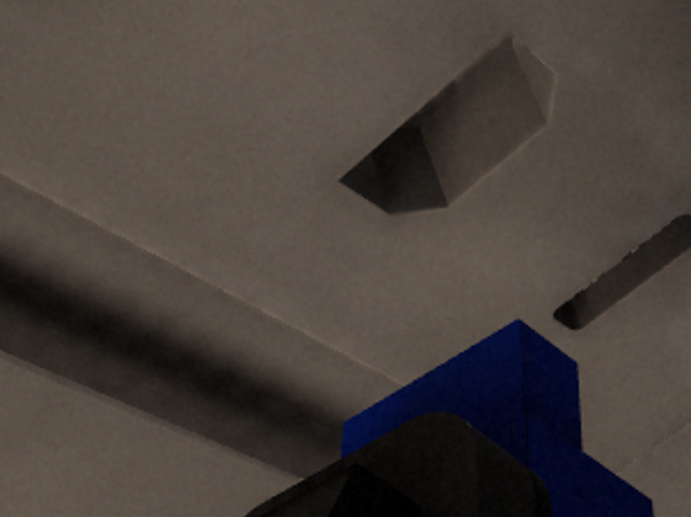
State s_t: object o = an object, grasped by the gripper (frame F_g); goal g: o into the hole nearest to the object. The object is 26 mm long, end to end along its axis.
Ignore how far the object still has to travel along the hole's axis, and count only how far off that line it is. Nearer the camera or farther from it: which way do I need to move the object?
Farther from it.
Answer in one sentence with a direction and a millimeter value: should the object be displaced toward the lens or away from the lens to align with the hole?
It should be displaced 3.7 mm away from the lens.
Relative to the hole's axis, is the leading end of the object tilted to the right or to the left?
Right
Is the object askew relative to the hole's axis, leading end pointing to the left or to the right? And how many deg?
Right, 15°
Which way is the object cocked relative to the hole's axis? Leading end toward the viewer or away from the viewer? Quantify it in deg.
Away, 4°
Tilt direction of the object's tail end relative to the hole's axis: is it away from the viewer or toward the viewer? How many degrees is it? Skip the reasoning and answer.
Toward, 4°
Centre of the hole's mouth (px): (460, 139)
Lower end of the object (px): (467, 401)
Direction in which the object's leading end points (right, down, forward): [0.00, -0.80, 0.60]
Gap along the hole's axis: 28.2 mm
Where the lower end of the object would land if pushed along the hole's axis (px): (375, 135)
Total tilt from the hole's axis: 15°
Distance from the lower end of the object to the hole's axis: 7.3 mm
